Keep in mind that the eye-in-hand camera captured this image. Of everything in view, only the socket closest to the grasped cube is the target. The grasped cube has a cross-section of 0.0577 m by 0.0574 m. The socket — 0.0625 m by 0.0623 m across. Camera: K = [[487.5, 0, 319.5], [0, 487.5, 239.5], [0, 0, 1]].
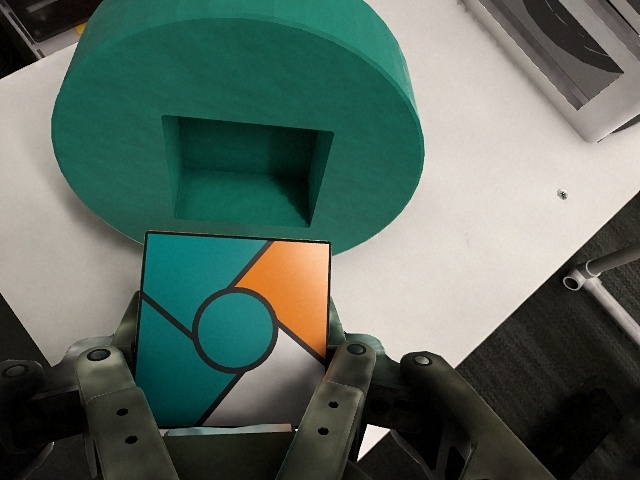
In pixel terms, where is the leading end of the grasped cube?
(240, 246)

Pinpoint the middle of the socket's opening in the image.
(246, 179)

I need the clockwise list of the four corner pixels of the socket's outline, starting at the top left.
(161, 114), (334, 131), (309, 227), (174, 219)

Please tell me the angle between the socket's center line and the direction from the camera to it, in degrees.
49°

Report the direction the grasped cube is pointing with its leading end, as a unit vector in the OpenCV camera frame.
[0.03, -0.99, 0.15]

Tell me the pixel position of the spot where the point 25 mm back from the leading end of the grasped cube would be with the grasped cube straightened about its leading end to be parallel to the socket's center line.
(236, 308)

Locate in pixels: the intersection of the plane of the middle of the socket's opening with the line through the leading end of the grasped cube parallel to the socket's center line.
(245, 173)

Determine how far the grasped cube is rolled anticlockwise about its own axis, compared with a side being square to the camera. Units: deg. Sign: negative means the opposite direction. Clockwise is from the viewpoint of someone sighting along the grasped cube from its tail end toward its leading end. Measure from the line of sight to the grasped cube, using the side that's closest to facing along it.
0

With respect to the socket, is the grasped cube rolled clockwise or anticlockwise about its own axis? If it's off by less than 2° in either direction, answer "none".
none

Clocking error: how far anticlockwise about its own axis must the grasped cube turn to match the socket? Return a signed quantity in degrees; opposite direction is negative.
0

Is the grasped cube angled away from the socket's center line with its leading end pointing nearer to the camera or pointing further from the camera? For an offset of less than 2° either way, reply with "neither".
nearer

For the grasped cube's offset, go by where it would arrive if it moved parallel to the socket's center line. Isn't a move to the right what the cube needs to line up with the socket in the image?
Yes

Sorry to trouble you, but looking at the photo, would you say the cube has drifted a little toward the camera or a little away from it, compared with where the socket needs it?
toward

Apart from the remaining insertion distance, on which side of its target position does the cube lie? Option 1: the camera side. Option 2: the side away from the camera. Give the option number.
1
